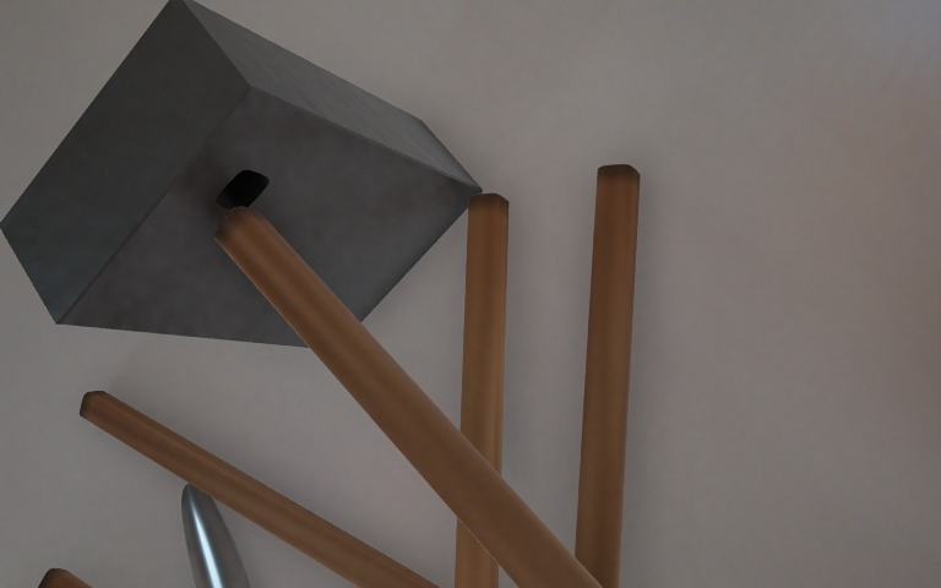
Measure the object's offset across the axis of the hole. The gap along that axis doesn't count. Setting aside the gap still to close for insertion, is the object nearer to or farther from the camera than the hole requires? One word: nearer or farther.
farther
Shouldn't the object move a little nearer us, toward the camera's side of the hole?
Yes
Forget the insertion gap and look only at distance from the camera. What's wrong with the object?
Too far from the camera.
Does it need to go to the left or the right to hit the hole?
right
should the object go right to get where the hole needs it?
yes
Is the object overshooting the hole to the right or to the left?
left
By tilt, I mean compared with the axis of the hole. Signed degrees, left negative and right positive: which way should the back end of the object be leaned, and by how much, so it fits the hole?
-5.0°
